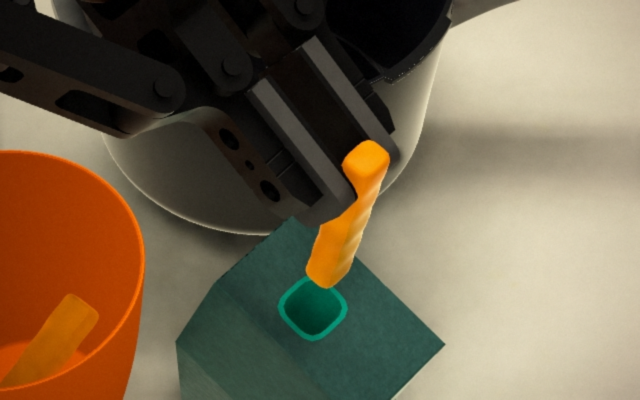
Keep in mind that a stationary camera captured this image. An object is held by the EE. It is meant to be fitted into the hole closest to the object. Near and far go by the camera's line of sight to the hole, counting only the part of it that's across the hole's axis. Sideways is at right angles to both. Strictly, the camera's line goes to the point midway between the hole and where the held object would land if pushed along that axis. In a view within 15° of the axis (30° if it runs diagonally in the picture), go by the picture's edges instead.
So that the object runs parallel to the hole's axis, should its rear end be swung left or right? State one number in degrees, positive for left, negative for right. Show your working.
Leading end at [326, 271]
50 mm back along its center line: [363, 168]
If it were straight, that would be at [395, 180]
The difference has a component of 32.5 px left
At about 4.13 px/mm, that's 32.5 / 4.13 = 7.9 mm
Its rear end leans asin(7.9 / 50) = 9° that way, so its leading end points right
Answer: -9
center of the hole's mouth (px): [312, 307]
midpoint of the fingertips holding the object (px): [336, 169]
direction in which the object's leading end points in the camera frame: [-0.18, 0.53, 0.83]
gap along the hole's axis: 19.8 mm
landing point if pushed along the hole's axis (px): [302, 303]
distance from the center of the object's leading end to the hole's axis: 3.1 mm
